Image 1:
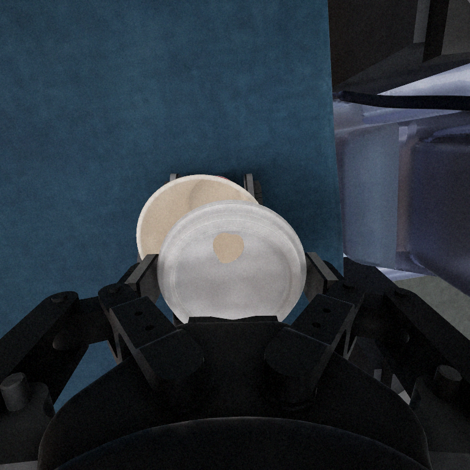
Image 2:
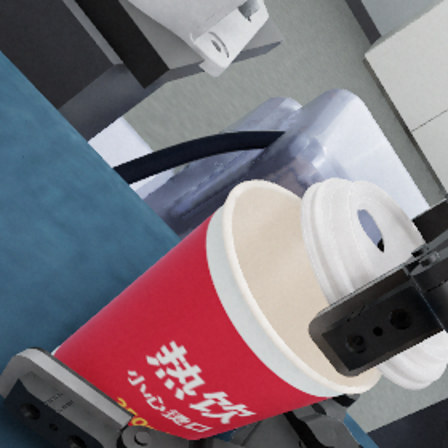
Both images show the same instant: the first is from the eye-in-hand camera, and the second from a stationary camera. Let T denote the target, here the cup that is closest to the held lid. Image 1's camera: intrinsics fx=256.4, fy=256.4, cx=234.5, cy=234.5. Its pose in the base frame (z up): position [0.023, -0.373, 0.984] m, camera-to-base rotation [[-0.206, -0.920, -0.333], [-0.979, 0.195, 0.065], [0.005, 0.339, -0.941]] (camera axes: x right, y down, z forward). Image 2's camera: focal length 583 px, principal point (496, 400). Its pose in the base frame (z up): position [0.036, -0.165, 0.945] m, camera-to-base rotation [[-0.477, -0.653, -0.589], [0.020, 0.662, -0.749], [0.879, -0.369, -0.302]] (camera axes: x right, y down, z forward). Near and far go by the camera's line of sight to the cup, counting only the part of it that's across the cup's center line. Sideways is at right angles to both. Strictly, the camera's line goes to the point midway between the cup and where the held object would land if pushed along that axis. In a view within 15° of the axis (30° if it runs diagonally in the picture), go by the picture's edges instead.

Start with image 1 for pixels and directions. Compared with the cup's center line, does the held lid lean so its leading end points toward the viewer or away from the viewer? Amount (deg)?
0°
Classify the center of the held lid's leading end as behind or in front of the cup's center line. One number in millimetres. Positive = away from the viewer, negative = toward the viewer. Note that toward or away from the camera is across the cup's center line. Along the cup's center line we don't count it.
10
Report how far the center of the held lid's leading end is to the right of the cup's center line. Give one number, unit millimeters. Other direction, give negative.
18
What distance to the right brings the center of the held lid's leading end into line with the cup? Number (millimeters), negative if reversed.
-18
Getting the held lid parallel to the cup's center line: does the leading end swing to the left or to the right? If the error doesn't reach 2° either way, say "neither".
neither
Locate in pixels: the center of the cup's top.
(203, 243)
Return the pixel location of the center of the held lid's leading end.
(232, 271)
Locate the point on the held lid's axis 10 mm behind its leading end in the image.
(232, 281)
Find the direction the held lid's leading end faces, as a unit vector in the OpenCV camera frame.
[-0.02, -0.34, 0.94]
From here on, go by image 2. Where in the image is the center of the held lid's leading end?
(377, 288)
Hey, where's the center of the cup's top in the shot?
(319, 286)
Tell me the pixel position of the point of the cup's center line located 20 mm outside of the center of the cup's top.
(365, 261)
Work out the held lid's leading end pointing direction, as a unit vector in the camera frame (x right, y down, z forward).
[-0.88, 0.37, 0.29]
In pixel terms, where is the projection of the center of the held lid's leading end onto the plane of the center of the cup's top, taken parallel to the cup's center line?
(353, 300)
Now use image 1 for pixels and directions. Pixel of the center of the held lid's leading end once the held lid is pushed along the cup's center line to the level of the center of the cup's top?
(232, 263)
